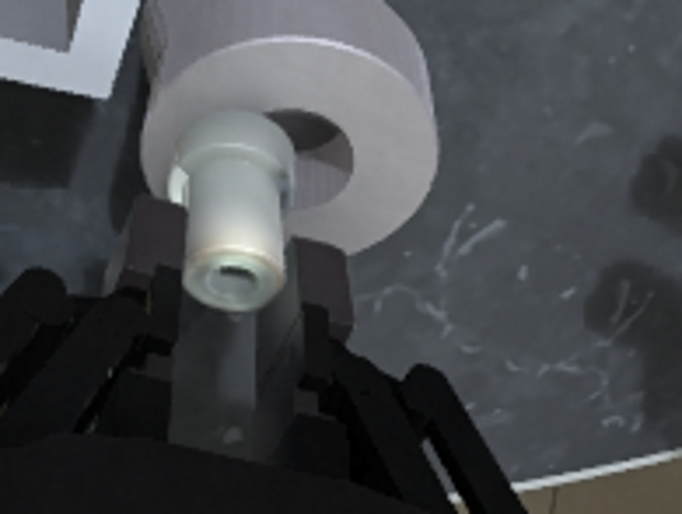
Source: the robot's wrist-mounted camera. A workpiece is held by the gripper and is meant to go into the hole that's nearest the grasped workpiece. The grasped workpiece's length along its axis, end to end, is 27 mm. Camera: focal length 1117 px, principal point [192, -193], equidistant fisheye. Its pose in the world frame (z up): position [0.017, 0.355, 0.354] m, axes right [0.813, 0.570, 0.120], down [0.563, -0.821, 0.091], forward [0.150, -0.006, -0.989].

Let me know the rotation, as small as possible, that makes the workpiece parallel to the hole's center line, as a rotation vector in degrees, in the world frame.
[-1, 0, 0]
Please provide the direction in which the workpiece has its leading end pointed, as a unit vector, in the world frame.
[0.00, 0.36, -0.93]
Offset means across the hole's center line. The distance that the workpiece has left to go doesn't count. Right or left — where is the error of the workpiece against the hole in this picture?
Left
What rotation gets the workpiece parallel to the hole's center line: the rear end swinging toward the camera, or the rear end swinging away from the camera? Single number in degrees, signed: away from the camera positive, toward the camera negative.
-1
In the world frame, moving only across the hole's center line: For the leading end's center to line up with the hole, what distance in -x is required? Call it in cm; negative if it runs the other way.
-0.79
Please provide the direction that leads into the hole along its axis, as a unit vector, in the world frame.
[0.00, 0.35, -0.94]
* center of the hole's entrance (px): [289, 162]
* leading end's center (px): [234, 157]
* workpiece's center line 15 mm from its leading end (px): [227, 219]
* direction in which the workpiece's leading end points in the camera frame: [0.10, -0.38, 0.92]
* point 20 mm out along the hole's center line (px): [287, 245]
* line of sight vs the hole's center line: 40°
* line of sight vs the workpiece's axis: 41°
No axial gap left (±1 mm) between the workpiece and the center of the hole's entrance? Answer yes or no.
yes
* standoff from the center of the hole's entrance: 0.03 cm
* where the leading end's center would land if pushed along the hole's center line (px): [234, 155]
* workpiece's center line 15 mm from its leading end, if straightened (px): [229, 218]
